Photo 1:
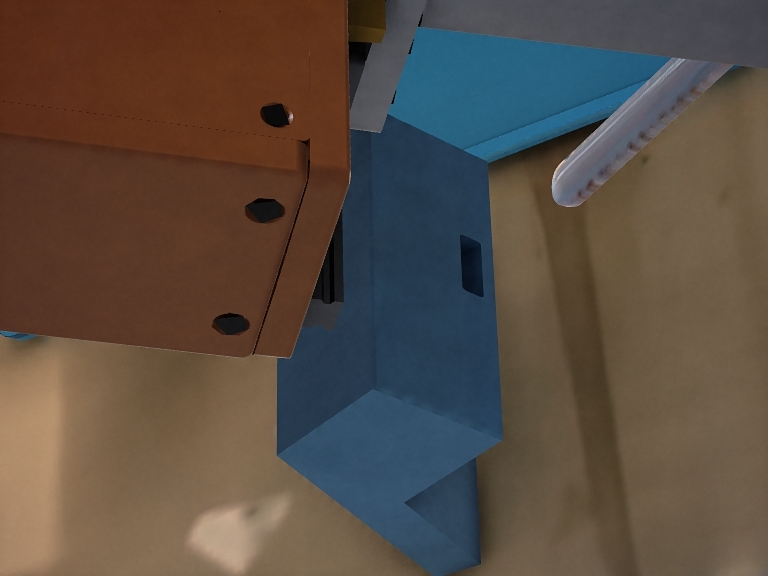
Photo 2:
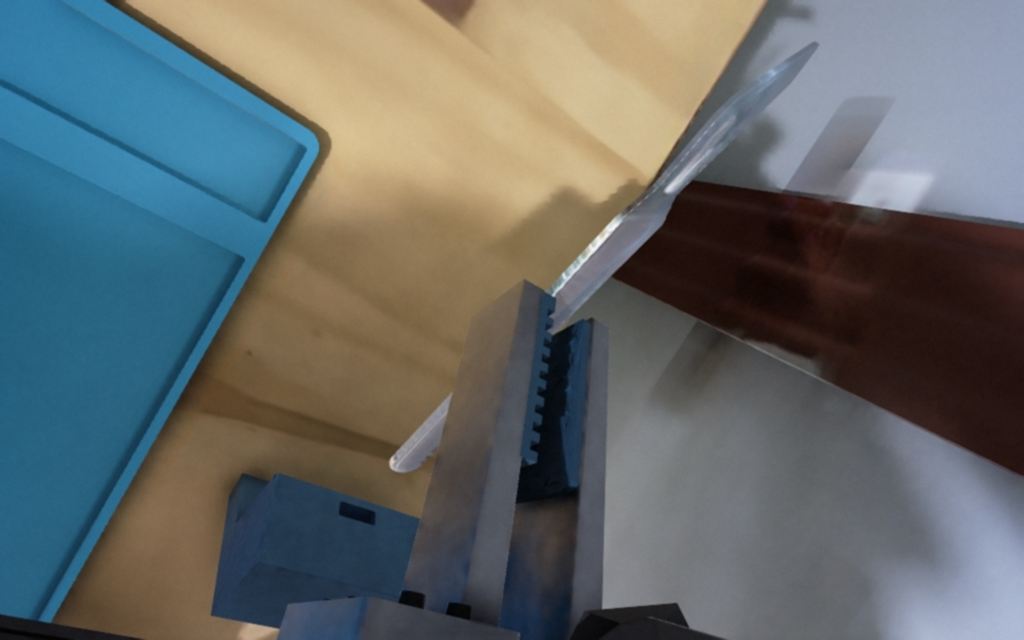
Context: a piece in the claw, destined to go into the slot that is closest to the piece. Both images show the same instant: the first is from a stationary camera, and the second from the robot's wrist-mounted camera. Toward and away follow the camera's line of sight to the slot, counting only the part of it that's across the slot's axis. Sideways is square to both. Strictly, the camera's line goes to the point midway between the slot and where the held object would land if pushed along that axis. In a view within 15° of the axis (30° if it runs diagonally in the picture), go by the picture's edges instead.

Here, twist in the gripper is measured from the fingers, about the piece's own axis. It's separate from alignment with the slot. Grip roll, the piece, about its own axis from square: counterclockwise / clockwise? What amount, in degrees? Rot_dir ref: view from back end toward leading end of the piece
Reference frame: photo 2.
10 deg counterclockwise

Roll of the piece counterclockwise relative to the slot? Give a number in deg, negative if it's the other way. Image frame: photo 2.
8

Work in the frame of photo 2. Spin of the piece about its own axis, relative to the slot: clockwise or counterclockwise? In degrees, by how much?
8 deg counterclockwise

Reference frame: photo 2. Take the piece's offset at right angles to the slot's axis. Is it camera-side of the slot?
Yes.

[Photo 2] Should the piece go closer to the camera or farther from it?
Farther

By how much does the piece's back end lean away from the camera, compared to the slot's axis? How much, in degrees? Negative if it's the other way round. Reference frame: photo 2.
-6

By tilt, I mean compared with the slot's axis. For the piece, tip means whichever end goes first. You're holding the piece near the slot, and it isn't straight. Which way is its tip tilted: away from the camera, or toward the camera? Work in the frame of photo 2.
away

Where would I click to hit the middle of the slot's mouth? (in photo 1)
[471, 265]

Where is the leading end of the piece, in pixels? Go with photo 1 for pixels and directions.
[555, 195]

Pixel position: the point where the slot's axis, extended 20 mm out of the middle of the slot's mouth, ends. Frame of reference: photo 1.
[539, 217]

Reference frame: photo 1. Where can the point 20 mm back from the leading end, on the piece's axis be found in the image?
[619, 136]

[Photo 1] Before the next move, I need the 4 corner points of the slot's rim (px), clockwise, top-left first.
[459, 233], [480, 242], [483, 298], [462, 289]

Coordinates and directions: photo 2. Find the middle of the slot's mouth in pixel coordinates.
[357, 513]

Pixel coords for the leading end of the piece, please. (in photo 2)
[397, 469]

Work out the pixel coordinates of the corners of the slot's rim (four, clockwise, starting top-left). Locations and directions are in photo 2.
[340, 500], [375, 511], [375, 525], [338, 514]

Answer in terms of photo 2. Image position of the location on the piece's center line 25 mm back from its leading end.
[440, 425]

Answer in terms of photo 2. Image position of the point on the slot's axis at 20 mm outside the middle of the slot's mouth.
[390, 478]

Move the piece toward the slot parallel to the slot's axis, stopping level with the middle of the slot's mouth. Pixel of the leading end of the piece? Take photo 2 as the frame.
[354, 515]

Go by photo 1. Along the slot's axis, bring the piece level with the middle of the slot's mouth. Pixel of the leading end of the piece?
[467, 259]
